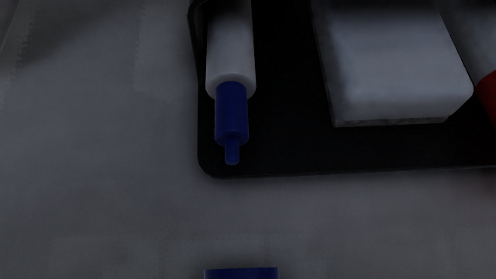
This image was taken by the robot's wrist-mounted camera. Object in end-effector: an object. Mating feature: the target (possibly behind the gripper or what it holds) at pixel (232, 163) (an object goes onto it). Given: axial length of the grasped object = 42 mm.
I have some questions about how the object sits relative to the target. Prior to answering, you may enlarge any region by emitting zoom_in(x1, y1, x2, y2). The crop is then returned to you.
zoom_in(140, 79, 340, 279)
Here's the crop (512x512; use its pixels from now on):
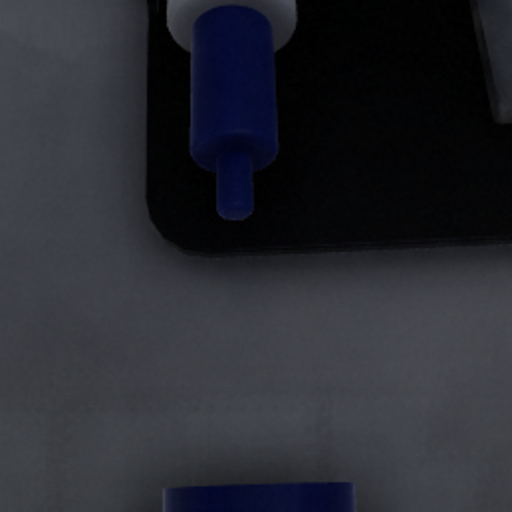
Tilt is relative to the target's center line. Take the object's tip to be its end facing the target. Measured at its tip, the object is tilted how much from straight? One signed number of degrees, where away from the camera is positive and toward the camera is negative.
-6°
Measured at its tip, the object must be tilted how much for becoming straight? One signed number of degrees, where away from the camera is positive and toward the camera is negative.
+6°
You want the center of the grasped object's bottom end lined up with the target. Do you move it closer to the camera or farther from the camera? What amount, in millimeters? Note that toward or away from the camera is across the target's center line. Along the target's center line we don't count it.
2 mm farther
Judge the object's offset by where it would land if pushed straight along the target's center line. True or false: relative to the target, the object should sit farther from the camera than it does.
True
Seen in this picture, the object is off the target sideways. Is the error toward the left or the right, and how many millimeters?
Toward the right, 2 mm
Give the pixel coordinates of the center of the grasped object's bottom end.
[259, 486]
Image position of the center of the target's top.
[235, 215]
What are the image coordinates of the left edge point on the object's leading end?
[163, 488]
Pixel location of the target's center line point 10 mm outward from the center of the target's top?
[237, 295]
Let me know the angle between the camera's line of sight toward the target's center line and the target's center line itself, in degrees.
66
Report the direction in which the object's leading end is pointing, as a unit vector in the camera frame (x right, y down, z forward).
[-0.03, -0.92, 0.38]
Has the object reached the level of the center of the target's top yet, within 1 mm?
No
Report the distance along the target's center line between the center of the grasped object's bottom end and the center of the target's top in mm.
31 mm
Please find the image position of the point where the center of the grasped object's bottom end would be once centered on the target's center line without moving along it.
[244, 489]
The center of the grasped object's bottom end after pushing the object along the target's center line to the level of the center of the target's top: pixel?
[247, 206]
